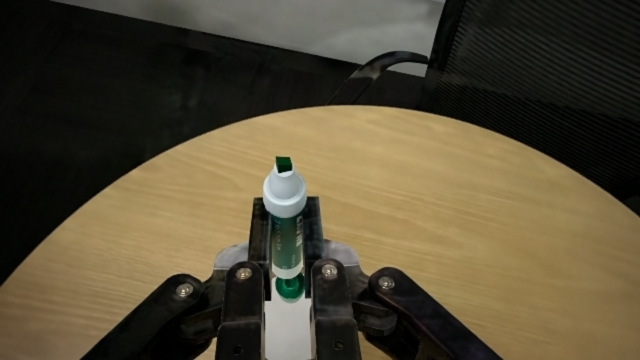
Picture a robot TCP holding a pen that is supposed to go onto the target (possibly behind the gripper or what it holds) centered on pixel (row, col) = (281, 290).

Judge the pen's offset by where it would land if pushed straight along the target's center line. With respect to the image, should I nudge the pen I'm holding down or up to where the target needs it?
down

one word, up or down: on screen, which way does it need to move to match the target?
down

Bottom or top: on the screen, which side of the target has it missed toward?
top

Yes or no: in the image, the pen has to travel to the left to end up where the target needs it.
No

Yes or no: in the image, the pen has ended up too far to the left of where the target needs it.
Yes

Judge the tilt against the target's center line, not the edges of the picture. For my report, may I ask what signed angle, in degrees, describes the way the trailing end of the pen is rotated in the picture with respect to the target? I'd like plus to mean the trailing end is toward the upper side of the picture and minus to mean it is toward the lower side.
+2.6°

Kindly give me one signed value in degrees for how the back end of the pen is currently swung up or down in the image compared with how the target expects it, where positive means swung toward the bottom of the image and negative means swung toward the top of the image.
-2.6°

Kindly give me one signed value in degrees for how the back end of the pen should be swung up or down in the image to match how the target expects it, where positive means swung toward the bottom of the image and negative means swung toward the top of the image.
+2.6°
